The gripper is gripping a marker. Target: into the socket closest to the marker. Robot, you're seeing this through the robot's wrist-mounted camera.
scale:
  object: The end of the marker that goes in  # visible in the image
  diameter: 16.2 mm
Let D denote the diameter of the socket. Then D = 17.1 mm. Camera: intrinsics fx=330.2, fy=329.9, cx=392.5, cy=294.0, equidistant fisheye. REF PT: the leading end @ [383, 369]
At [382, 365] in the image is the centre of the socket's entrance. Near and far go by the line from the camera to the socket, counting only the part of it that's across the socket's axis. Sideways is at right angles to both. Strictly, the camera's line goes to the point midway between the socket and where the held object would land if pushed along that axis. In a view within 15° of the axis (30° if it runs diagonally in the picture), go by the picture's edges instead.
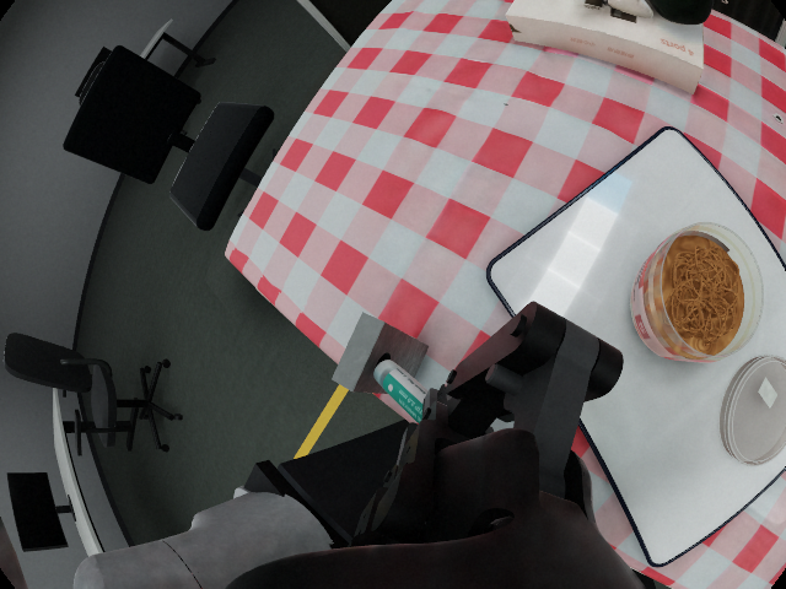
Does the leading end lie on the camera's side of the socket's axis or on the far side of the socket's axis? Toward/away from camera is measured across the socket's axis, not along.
camera's side

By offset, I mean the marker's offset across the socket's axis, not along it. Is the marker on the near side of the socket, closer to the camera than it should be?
Yes

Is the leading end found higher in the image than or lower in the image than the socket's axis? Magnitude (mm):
lower, 2 mm

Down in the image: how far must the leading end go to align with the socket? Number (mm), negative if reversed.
-2

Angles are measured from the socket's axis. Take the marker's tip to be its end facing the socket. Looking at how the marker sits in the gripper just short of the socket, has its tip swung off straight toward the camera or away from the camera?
Its tip has swung 18.8° away from the camera.

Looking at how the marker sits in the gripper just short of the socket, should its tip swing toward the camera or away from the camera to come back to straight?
Its tip should swing 18.8° toward the camera.

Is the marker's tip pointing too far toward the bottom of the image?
No

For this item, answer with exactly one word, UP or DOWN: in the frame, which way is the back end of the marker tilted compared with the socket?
DOWN

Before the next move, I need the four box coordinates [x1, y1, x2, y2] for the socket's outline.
[374, 352, 390, 377]

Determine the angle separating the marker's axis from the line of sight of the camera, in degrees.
47.9°

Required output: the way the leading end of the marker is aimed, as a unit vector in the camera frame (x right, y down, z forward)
[-0.56, -0.35, 0.75]

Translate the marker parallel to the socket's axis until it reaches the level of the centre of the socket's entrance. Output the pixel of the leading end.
[376, 365]
